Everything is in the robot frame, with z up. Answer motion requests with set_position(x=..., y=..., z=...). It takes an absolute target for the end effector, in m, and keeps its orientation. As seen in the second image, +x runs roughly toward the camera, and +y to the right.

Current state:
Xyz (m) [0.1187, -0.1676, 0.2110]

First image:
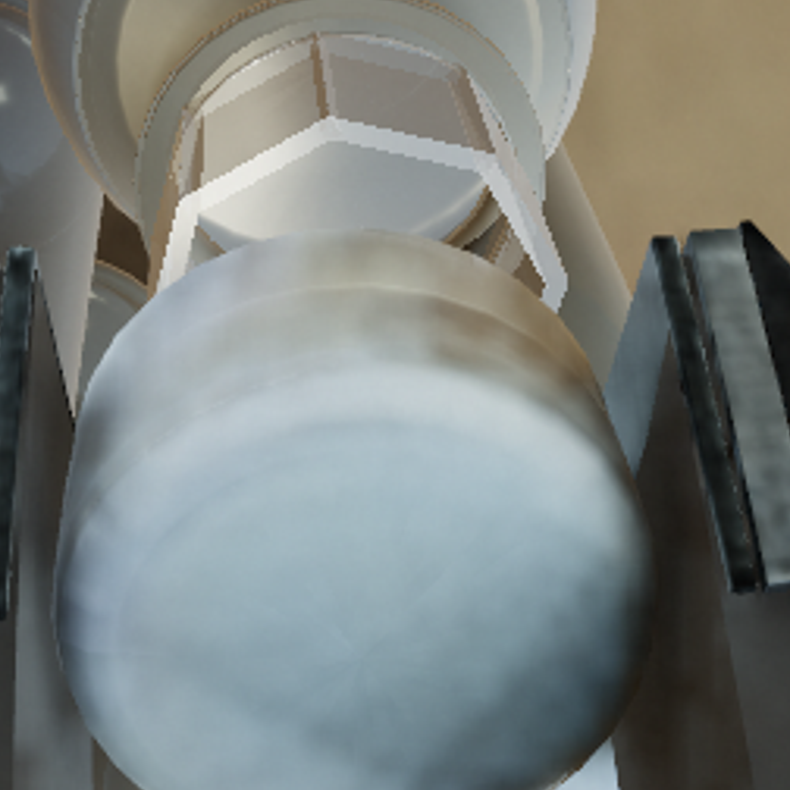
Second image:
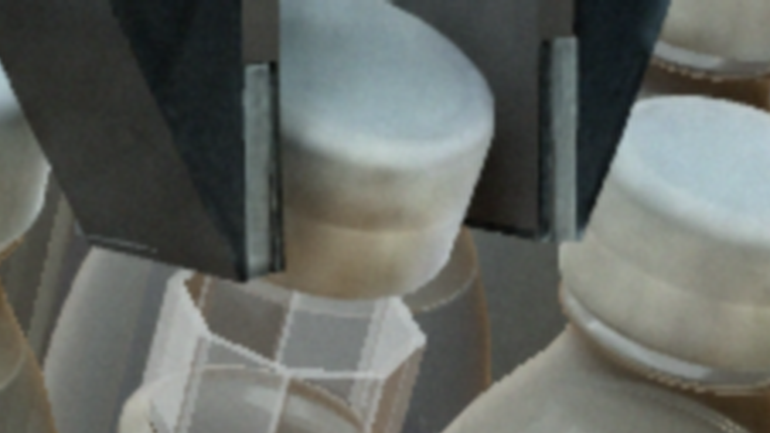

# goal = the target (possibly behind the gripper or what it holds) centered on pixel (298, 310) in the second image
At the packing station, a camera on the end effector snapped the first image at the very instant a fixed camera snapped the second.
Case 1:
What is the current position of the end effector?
[0.1187, -0.1676, 0.2110]
